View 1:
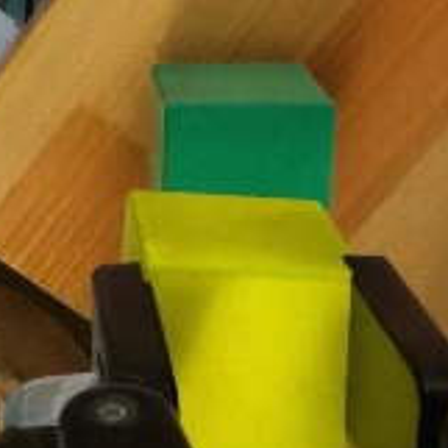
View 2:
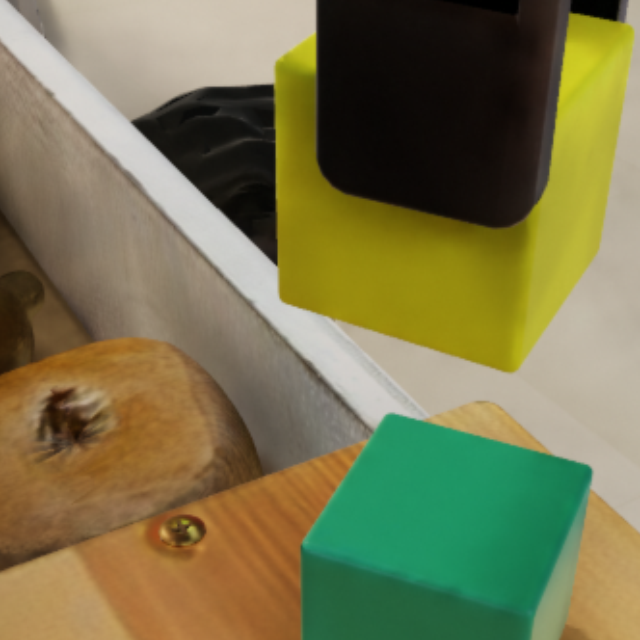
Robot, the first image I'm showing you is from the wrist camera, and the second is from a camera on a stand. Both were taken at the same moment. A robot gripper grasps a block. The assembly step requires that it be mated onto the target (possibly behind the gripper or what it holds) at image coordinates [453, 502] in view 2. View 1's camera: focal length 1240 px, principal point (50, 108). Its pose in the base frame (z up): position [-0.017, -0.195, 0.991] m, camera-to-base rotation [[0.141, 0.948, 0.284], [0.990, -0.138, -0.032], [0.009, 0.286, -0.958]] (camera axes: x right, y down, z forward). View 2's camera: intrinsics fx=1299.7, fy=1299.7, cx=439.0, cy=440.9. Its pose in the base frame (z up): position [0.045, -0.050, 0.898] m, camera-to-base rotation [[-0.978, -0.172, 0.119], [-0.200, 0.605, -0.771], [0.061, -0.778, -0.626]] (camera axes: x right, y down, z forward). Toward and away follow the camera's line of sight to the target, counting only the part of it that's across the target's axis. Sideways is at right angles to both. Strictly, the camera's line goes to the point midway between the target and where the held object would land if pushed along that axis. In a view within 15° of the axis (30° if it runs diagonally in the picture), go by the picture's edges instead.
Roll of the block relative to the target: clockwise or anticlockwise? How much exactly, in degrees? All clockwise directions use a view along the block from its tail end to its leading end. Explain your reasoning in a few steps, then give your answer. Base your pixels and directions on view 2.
Across its leading end, its midline runs from (334, 245) to (560, 312)
Matched to the target, that would run from (330, 249) to (563, 307)
So it's rolled about 4° clockwise
So: Clockwise, 4 deg
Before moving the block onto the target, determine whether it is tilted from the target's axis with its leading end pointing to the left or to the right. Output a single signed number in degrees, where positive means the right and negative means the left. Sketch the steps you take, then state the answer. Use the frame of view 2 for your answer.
Leading end at (444, 278)
10 mm back along its center line: (450, 203)
If it were straight, that would be at (450, 202)
The difference has a component of 0.4 px to the right
At about 8.84 px/mm, that's 0.4 / 8.84 = 0.0 mm
Its tail end leans asin(0.0 / 10) = 0° that way
So: 0
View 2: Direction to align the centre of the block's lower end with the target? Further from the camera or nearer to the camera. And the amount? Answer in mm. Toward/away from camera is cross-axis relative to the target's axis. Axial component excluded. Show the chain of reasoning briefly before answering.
View 2: leading end at (444, 278), target at (453, 502)
View 1: leading end at (213, 282), target at (248, 186)
Let g be the gap along the axis, d the offset away from view 2's camera, and s the offset to the right in view 2
s ≈ -3.3 mm
In view 2 it looks 26.2 mm out along the axis: 0.75 g + 0.66 d + 0.01 s = 26.2
In view 1 it looks -10.9 mm across the axis (right is positive): -0.99 d + 0.16 s = -10.9
Solving: g = 25.8 mm, d = 10.5 mm
So: Nearer, 10.5 mm
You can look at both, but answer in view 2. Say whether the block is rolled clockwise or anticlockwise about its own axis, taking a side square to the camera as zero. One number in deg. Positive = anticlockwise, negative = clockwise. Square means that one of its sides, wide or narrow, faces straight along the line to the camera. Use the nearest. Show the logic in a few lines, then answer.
Across its leading end, its midline runs from (334, 245) to (560, 312)
Square to the camera, that would run from (321, 268) to (568, 288)
So it's rolled about 21° clockwise
So: -21
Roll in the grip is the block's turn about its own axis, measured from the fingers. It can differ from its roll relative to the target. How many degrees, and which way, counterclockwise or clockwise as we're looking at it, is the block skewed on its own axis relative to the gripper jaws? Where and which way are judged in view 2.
5 degrees clockwise
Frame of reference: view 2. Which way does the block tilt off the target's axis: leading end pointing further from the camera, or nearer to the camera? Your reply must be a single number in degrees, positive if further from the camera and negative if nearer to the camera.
1
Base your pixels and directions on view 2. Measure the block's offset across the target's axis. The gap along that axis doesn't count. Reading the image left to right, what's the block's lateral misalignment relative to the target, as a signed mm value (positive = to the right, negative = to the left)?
-3.3 mm
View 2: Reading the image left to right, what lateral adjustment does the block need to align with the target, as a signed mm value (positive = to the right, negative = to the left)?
+3.3 mm
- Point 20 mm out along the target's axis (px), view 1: (268, 231)
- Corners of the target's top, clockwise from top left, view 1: (165, 106), (337, 105), (327, 263), (162, 265)
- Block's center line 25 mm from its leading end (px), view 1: (241, 360)
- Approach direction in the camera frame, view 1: [-0.01, -0.29, 0.96]
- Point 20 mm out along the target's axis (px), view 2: (465, 371)
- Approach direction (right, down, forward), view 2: [-0.06, 0.78, 0.63]
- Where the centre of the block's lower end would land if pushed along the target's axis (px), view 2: (432, 446)
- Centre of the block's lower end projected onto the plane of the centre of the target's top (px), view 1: (193, 220)
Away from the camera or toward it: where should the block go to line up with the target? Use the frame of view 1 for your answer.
Toward it
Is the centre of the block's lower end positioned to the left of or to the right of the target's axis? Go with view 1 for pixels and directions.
Left
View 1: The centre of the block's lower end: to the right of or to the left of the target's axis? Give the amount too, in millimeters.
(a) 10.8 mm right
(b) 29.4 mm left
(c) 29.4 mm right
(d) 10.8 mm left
d
